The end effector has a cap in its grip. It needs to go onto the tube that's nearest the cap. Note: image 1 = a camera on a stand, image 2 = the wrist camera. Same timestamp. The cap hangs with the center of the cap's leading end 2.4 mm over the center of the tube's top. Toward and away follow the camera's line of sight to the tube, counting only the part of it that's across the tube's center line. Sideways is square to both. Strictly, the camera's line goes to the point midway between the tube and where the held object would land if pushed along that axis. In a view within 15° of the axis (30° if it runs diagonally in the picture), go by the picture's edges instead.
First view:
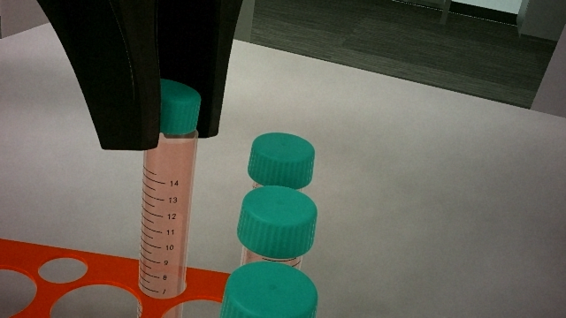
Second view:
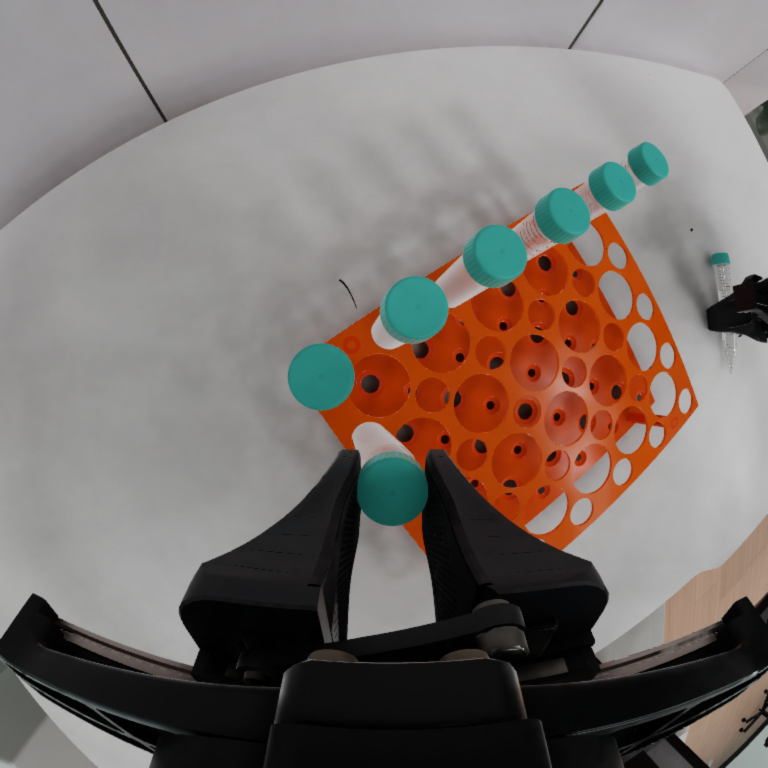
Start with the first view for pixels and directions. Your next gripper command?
Tilt the cap's tail end 7° left and 2° closer to the camera, pivoting on its leading end. Shift the cap 2.9 mm right and 2.8 mm closer to the camera. Then slide it straight on.
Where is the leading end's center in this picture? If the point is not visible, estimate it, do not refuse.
(163, 120)
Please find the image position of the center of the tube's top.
(171, 131)
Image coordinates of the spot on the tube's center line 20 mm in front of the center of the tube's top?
(176, 71)
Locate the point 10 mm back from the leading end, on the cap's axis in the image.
(169, 91)
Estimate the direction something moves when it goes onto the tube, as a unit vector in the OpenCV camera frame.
[-0.15, 0.88, 0.45]
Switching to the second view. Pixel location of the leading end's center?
(391, 485)
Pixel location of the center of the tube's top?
(390, 470)
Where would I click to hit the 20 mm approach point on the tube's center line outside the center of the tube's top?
(401, 488)
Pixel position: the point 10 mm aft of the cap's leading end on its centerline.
(392, 492)
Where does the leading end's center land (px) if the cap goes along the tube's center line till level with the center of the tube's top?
(390, 482)
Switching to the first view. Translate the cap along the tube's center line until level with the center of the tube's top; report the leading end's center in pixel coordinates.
(162, 127)
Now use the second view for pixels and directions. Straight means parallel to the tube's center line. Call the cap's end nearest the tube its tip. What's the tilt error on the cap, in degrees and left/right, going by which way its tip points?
5° right
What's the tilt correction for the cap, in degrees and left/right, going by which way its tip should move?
5° left
